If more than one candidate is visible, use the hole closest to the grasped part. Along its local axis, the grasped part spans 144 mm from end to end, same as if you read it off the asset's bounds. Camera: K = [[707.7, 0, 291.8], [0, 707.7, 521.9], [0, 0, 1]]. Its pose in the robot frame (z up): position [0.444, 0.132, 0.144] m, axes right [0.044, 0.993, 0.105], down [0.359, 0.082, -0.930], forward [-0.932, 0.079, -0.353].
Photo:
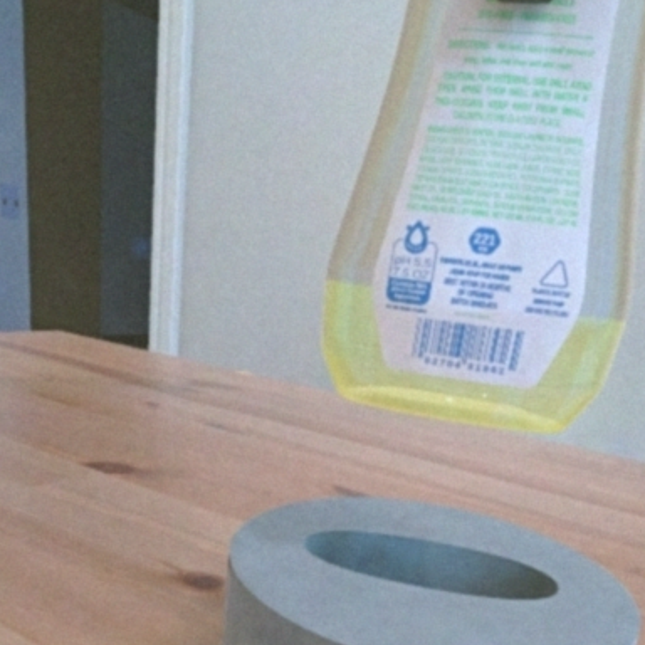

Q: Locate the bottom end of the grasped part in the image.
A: (448, 409)
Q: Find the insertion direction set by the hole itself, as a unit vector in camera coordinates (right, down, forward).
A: [-0.11, 0.93, 0.35]
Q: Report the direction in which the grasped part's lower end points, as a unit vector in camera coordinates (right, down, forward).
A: [-0.12, 0.93, 0.35]
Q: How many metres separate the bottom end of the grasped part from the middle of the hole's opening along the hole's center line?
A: 0.049 m
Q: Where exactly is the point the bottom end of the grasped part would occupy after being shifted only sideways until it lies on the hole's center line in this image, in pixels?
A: (457, 406)
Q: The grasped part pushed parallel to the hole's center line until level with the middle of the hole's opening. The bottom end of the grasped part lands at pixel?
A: (418, 568)
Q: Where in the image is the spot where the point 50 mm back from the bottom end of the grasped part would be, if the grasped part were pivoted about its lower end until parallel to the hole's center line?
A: (485, 212)
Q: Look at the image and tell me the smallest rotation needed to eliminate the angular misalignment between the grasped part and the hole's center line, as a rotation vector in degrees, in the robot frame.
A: [1, 0, 0]
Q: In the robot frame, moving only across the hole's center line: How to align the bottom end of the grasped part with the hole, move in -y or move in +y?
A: +y
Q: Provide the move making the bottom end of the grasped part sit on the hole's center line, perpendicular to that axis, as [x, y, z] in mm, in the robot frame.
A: [-5.4, 3.9, 0.0]
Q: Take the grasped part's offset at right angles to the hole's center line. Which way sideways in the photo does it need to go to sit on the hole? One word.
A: right
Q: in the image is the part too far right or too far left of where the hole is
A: too far left
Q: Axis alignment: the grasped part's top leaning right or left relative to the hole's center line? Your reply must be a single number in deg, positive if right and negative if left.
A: 0.9
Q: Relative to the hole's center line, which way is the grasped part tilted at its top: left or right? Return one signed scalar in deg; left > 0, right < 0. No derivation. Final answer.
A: -0.9
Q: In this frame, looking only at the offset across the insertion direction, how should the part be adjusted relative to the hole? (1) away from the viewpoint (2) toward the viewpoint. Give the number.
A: 1
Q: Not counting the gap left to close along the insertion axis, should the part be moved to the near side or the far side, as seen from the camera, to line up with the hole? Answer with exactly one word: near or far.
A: far
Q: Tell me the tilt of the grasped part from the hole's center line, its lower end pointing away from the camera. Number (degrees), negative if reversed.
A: -0.3
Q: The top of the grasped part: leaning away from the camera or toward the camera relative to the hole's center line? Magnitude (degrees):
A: away, 0.3°
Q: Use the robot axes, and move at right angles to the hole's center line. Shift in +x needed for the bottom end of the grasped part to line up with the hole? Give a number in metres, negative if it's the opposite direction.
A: -0.005
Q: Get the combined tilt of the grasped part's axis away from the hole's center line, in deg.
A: 0.9°
